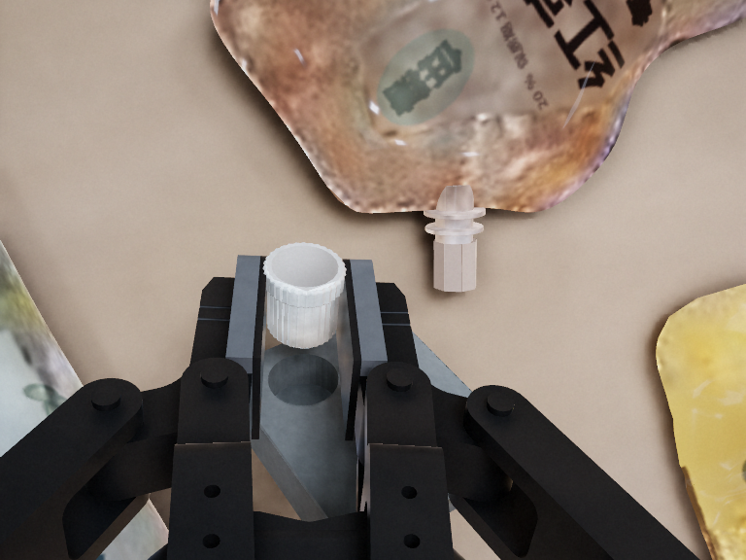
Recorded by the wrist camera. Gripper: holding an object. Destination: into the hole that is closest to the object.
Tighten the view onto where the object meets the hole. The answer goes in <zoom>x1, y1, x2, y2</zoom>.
<zoom>180, 210, 420, 450</zoom>
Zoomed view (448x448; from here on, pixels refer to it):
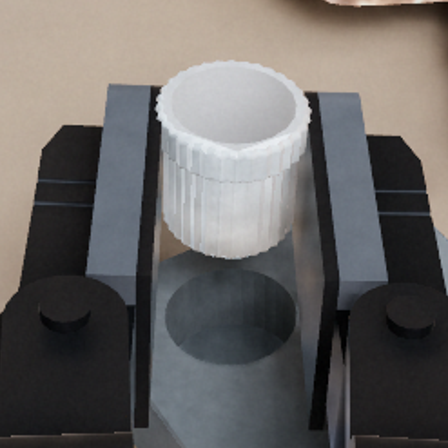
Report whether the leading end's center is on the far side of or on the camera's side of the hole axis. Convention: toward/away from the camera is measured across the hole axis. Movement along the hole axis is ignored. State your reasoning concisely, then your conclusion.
Leading end at (227, 219), hole at (230, 315)
Gap along the axis ≈ 18.9 mm
Pushed straight in, it lands at (231, 325)
Its miss has a component of 9.8 px towards the camera
Scale that way ≈ 5.57 px/mm
Offset = 9.8 / 5.57 = 1.8 mm
Answer: Camera's side
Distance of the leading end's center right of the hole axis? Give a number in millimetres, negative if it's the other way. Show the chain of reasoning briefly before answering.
Leading end at (227, 219), hole at (230, 315)
Gap along the axis ≈ 18.9 mm
Pushed straight in, it lands at (231, 325)
Its miss has a component of 0.4 px right
Scale that way ≈ 7.67 px/mm
Offset = 0.4 / 7.67 = 0.1 mm
Answer: 0.1
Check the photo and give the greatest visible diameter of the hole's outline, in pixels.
131
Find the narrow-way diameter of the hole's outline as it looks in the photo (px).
96
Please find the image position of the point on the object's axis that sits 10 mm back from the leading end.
(231, 156)
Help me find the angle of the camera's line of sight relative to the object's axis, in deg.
48
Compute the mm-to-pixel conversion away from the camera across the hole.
5.5
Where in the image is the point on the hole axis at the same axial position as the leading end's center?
(227, 209)
